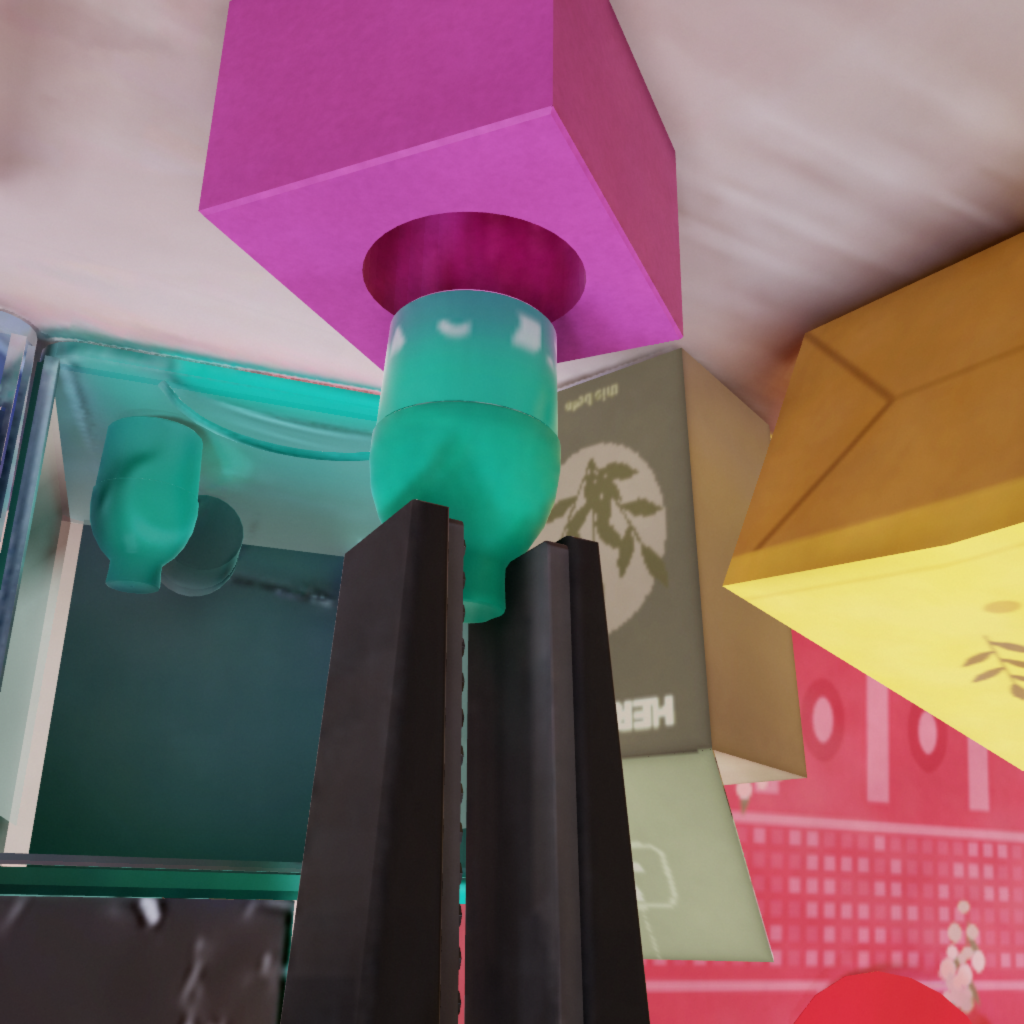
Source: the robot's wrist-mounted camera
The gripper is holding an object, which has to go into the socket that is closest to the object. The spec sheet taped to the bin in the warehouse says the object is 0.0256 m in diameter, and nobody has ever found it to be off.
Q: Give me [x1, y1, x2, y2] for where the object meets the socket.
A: [230, 140, 670, 580]
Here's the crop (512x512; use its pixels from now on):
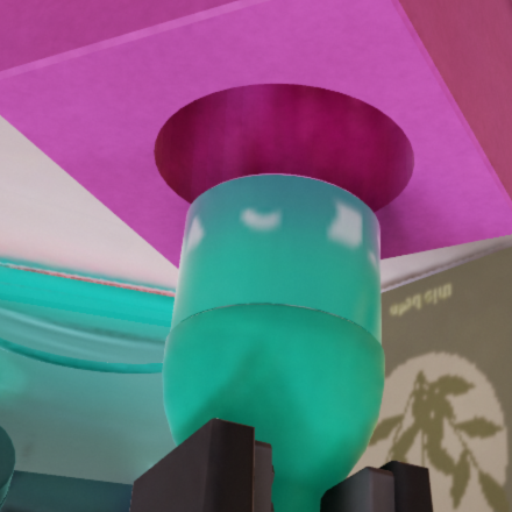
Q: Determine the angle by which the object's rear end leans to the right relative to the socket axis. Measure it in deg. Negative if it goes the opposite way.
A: -1.4
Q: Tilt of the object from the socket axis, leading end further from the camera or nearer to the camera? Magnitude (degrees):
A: nearer, 0.2°
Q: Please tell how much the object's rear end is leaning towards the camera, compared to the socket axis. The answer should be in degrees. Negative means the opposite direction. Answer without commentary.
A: -0.2
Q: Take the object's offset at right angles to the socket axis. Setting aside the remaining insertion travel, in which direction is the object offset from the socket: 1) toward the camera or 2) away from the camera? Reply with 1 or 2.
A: 2
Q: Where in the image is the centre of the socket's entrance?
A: (284, 163)
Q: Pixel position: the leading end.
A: (283, 223)
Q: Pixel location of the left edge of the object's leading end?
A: (186, 216)
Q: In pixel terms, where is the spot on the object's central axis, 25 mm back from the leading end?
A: (271, 414)
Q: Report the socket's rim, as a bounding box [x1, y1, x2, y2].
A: [154, 83, 414, 229]
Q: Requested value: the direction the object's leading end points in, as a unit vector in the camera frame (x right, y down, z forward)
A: [0.04, -0.94, 0.35]
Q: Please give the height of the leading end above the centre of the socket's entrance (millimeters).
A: 6.6 mm
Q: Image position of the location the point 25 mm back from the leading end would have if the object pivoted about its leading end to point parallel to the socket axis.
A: (276, 414)
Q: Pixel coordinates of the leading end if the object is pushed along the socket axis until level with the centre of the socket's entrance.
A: (285, 176)
